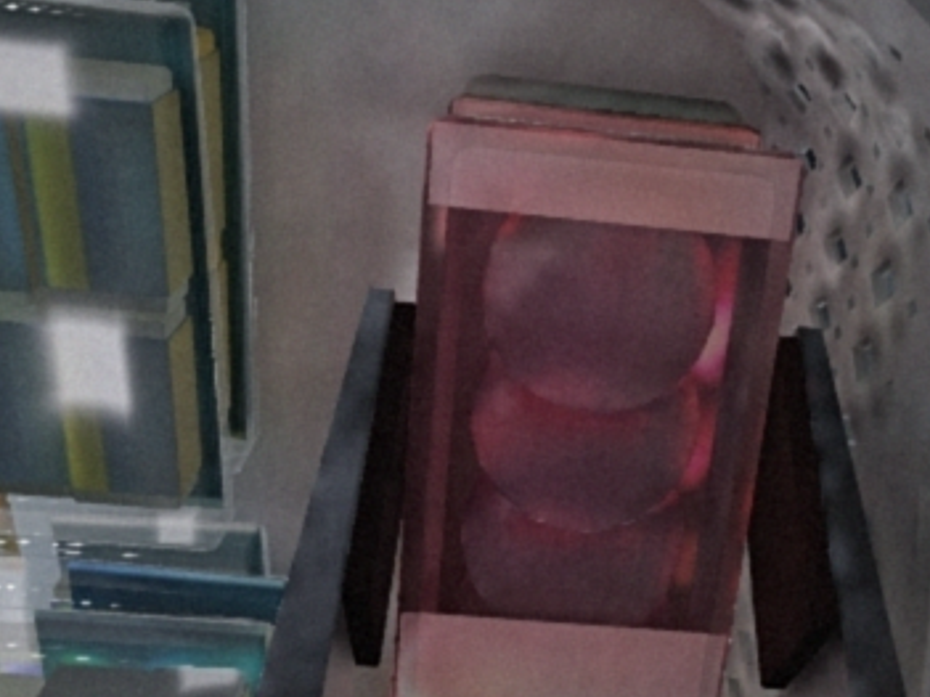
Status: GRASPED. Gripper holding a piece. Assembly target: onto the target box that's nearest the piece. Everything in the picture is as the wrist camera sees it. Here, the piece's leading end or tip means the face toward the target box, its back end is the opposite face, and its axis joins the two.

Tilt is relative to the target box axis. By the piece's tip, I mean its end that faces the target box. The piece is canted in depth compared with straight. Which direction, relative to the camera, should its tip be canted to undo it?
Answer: Toward the camera

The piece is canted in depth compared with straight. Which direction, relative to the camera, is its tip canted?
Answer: Away from the camera

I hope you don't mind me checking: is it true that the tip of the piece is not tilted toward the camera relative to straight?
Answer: Yes
